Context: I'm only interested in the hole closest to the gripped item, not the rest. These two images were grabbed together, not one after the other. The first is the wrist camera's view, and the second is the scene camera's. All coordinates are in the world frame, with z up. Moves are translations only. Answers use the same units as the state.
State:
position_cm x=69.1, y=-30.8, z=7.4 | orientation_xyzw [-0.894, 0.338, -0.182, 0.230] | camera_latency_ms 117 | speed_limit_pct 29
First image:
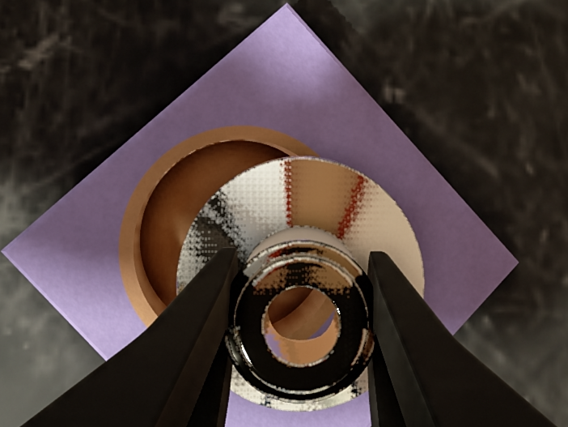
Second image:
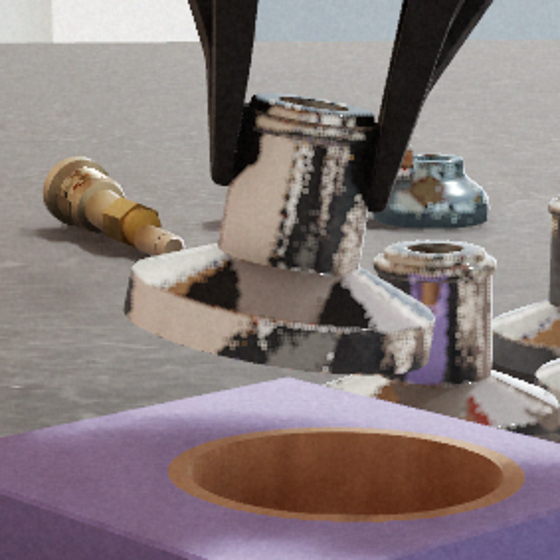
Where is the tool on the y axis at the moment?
-30.8 cm
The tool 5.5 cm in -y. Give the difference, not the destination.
x=0.0, y=-5.5, z=0.0
